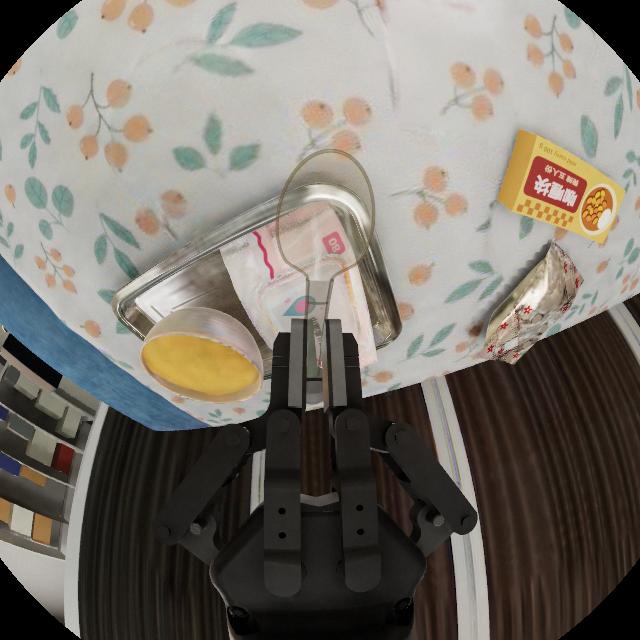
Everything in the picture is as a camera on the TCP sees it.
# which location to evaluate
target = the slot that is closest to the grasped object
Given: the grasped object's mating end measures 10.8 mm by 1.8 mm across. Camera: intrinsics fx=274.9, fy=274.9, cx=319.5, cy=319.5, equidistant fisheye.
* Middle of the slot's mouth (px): [313, 379]
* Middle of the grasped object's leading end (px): [309, 377]
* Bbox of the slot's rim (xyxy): [303, 377, 322, 381]
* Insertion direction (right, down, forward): [-0.08, 0.68, 0.73]
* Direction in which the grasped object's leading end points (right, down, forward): [-0.07, 0.58, 0.81]
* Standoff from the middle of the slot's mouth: 1.6 mm
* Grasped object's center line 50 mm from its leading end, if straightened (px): [315, 322]
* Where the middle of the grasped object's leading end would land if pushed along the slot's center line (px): [309, 378]

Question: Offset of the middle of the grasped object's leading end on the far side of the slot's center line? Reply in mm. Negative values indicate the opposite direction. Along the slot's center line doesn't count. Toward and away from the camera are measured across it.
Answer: 0.3

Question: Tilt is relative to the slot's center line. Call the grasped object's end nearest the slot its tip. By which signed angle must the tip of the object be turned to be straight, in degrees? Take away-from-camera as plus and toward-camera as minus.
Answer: -7°

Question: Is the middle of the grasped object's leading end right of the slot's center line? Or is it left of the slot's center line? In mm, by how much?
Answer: Left, 2.1 mm

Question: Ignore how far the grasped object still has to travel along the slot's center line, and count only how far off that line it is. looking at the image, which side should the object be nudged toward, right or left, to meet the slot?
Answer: right

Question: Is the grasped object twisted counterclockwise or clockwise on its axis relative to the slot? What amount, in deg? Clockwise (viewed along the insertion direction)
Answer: Clockwise, 1 degree

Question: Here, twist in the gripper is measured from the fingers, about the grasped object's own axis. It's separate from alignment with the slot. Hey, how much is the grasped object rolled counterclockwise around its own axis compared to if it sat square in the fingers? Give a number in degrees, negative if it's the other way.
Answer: 0
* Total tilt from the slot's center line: 7 degrees
